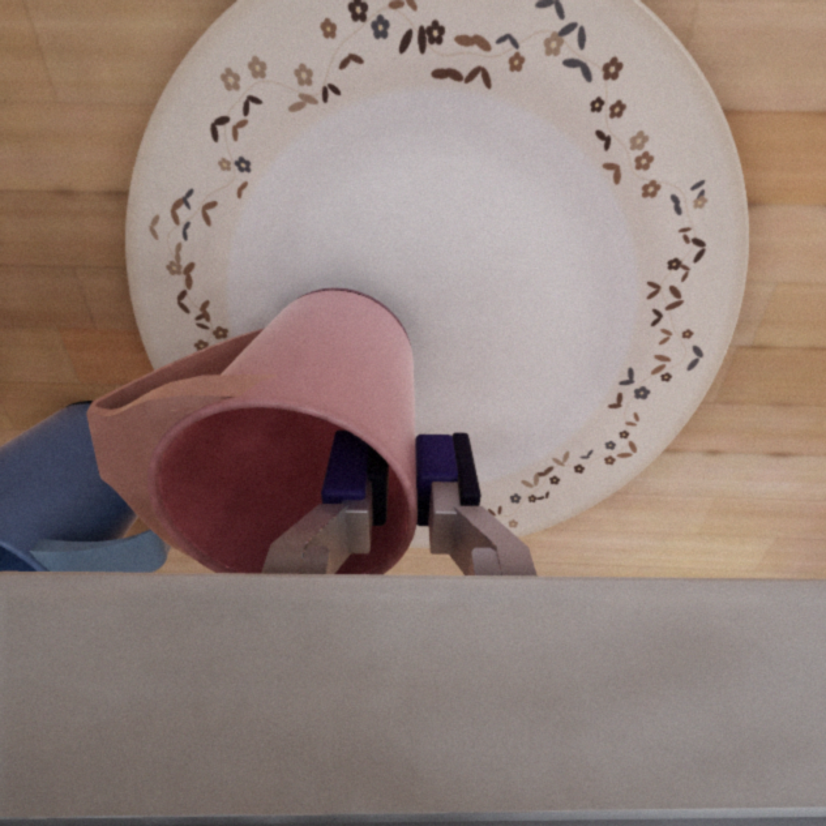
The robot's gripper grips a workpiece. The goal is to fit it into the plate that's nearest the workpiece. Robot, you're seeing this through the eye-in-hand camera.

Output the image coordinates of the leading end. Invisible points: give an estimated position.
(342, 357)
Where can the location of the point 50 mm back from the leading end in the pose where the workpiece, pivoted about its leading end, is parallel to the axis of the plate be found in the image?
(317, 413)
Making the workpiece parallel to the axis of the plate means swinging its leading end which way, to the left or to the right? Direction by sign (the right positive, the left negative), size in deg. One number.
1
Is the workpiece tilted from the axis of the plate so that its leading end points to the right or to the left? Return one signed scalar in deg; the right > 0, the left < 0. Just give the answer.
-1
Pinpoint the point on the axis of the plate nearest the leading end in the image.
(429, 346)
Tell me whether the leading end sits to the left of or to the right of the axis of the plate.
left
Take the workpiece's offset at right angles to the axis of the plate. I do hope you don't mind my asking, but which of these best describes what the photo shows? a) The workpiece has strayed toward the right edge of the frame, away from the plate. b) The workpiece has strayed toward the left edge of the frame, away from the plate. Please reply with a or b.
b
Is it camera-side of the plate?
No.
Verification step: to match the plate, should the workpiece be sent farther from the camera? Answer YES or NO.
NO
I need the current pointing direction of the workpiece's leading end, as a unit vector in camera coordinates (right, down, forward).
[0.02, -0.55, 0.83]
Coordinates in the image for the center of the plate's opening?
(429, 343)
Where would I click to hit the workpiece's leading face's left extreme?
(271, 340)
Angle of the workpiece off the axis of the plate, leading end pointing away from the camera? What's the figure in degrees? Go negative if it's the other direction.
-2
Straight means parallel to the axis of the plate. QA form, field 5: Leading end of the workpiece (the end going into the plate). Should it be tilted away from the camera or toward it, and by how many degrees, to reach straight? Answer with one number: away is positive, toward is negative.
2°
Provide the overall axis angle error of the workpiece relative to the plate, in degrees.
2°
